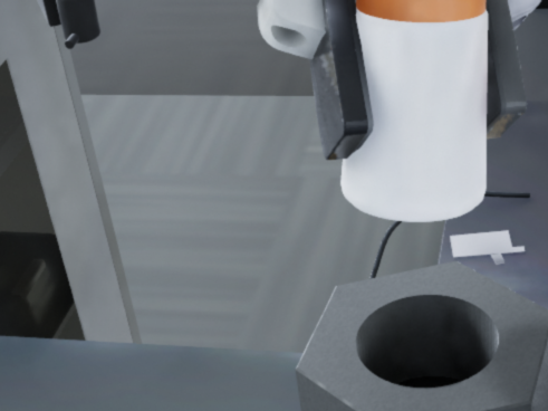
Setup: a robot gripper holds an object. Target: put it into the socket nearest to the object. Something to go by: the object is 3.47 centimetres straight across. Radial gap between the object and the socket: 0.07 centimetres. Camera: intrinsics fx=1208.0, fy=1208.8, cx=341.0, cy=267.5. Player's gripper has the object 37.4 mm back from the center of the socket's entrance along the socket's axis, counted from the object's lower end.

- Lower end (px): [412, 198]
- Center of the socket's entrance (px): [426, 339]
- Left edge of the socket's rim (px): [355, 343]
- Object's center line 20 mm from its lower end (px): [416, 119]
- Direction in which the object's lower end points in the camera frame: [-0.01, 0.90, 0.43]
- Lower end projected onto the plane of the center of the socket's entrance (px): [419, 318]
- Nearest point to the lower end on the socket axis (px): [420, 218]

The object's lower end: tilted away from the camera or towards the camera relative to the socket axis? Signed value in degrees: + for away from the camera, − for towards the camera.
-12.0

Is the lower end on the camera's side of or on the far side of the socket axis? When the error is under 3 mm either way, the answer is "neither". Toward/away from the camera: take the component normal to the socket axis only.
Far side

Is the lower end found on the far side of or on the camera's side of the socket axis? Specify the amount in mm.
8.3 mm to the far side

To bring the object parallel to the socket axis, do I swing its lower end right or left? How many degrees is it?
5.4 deg right

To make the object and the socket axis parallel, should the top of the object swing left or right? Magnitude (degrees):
5.4 deg left

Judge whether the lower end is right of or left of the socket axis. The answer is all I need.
Left

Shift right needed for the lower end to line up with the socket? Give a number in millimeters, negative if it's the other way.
1.5
